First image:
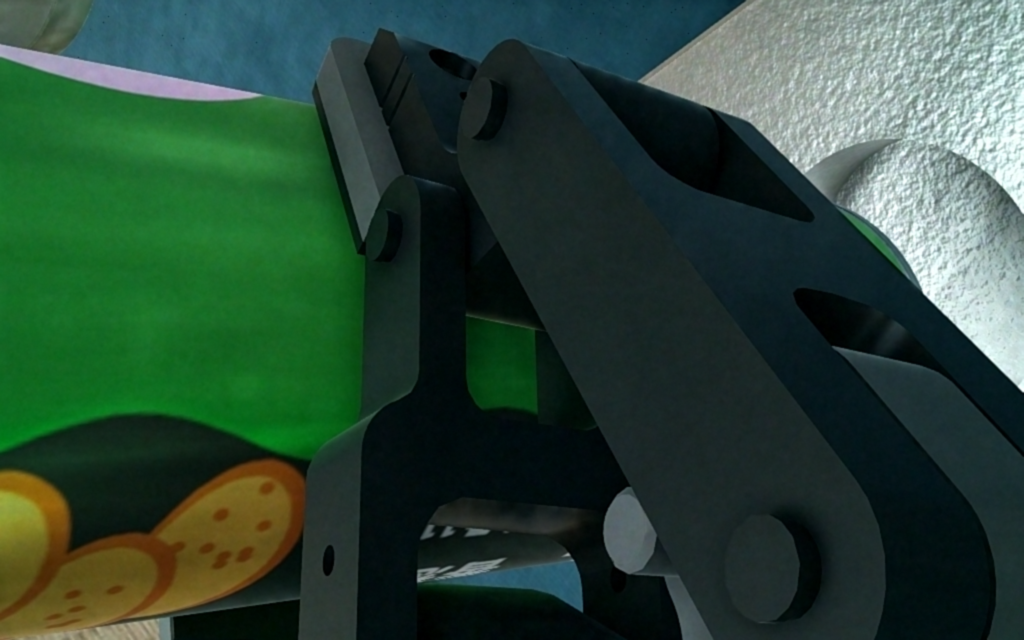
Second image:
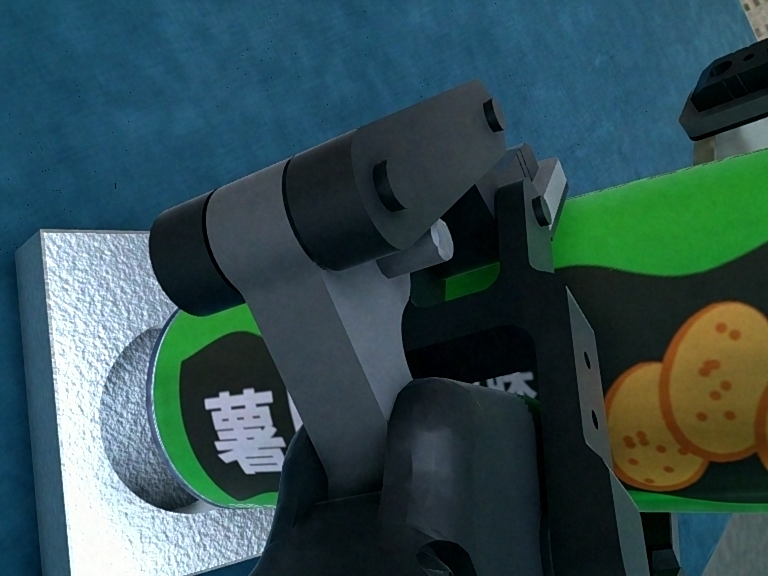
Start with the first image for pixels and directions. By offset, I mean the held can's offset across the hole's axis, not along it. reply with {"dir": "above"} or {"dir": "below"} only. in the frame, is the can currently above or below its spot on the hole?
{"dir": "below"}

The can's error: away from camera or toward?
Away from the camera.

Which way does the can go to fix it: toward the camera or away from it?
Toward the camera, 3.3 mm.

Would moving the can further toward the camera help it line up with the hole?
Yes

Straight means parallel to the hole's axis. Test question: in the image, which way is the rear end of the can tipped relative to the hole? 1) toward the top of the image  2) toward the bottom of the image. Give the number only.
1

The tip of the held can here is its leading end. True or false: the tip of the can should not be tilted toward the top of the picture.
False
